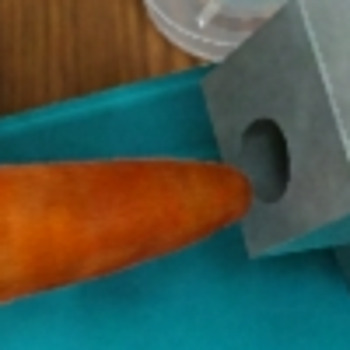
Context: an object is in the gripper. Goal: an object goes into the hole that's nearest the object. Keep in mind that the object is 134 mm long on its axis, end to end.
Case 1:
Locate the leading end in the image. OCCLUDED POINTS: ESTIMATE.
x=249, y=191

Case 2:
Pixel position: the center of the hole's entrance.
x=264, y=161

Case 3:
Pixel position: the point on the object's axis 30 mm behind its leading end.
x=77, y=214

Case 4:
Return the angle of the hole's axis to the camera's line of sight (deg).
55°

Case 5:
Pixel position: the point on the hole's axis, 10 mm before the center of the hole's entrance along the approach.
x=208, y=168

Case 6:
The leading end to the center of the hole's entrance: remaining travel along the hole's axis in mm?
2 mm

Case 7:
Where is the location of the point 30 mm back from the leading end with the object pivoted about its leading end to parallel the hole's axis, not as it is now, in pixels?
x=77, y=215

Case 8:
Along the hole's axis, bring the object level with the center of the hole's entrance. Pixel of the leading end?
x=257, y=190

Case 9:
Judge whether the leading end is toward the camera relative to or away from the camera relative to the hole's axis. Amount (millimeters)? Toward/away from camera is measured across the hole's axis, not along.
away, 3 mm

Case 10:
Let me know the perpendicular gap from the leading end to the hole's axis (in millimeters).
5 mm
